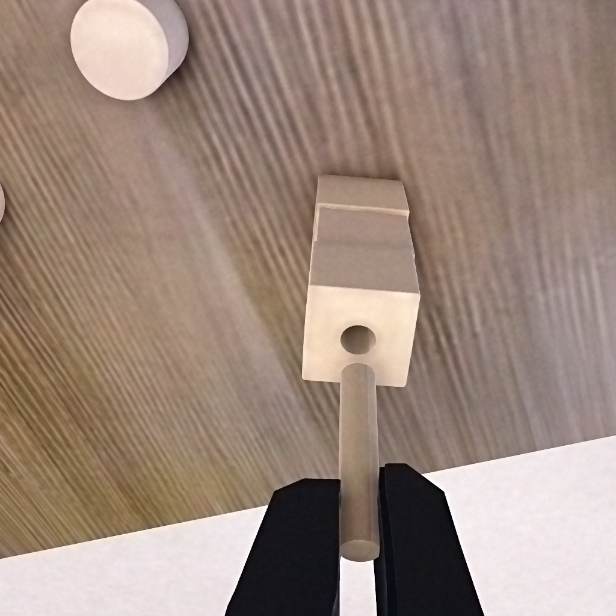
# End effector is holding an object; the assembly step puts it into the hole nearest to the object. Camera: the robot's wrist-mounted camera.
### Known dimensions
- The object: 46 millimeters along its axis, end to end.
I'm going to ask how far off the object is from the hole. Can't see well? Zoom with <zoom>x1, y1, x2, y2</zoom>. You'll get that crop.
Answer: <zoom>290, 250, 510, 470</zoom>
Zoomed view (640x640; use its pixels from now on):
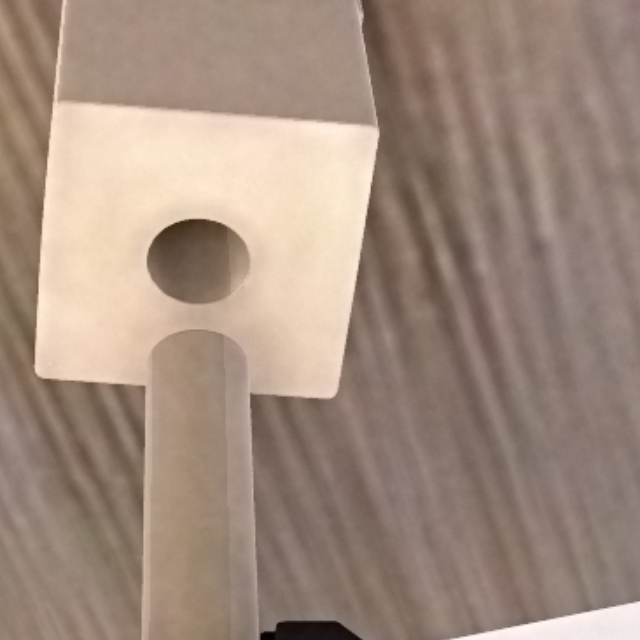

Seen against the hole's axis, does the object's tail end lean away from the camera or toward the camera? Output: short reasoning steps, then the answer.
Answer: If it were straight, the object would be seen about 37° from end-on
It's seen about 47° from end-on
Its tail end leans 47 - 37 = 10° away from the camera, so its leading end points toward the camera
So: away

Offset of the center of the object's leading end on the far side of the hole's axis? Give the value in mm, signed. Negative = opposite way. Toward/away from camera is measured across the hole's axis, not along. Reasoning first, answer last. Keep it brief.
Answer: Leading end at (197, 362), hole at (198, 263)
Gap along the axis ≈ 15.2 mm
Pushed straight in, it lands at (193, 260)
Its miss has a component of 2.6 px toward the camera
Scale that way ≈ 9.07 px/mm
Offset = 2.6 / 9.07 = 0.3 mm
So: -0.3

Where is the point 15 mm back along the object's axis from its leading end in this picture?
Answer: (198, 502)

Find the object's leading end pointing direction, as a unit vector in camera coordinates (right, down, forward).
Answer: [0.05, -0.66, 0.75]

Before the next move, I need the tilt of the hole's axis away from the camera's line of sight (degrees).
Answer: 34 deg
